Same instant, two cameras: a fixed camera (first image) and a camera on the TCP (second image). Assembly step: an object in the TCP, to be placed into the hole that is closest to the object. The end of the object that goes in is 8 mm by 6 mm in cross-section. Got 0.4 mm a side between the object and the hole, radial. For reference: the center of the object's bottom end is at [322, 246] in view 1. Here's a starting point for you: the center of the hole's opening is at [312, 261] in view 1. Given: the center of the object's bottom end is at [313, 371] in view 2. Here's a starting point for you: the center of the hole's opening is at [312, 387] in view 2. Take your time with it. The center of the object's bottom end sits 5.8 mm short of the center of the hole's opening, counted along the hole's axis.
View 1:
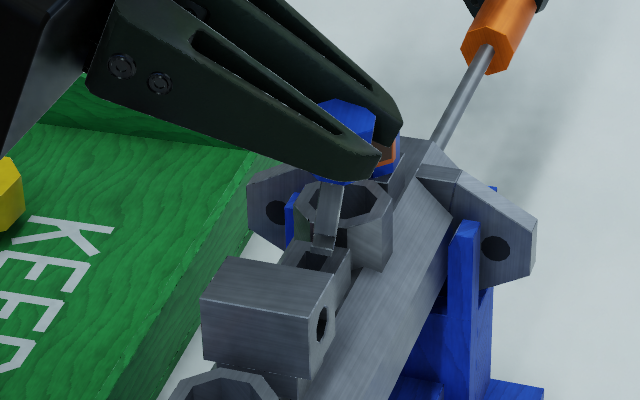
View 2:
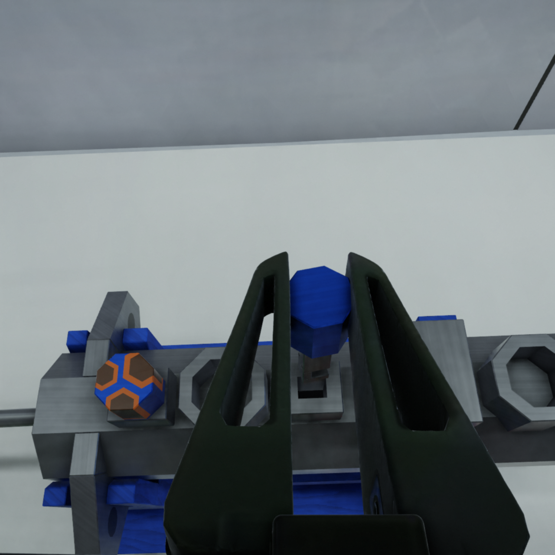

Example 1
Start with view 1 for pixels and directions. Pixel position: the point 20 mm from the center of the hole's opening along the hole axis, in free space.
[310, 198]
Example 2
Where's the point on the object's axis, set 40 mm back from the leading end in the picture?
[342, 123]
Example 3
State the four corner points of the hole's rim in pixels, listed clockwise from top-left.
[305, 250], [329, 254], [319, 272], [295, 268]
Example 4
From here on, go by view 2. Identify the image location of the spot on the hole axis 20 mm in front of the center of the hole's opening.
[313, 369]
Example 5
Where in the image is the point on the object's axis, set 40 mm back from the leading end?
[318, 300]
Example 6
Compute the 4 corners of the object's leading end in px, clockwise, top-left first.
[297, 365], [323, 359], [329, 378], [302, 383]
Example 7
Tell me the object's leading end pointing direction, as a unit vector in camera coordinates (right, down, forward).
[0.03, 0.56, 0.83]
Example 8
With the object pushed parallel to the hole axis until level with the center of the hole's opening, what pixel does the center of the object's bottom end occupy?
[312, 376]
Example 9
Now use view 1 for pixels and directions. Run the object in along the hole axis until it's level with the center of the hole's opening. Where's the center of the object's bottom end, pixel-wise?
[323, 264]
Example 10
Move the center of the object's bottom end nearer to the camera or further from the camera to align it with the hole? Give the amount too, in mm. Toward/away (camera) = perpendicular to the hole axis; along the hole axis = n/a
further, 1.5 mm
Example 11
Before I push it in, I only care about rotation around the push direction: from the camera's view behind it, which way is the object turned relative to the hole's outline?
Counterclockwise
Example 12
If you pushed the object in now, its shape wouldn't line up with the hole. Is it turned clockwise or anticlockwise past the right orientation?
It's turned anticlockwise past it.
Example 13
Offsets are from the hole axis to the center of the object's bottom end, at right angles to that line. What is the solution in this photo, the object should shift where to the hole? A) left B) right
A
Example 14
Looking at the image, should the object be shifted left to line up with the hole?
Yes
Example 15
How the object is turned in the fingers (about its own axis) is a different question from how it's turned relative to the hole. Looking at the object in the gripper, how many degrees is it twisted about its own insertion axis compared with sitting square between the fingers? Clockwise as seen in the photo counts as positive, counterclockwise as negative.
-13°
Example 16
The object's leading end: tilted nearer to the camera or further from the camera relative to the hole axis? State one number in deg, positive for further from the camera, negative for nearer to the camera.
+4
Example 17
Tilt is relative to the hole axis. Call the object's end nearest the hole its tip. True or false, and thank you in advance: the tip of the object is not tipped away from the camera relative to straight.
False
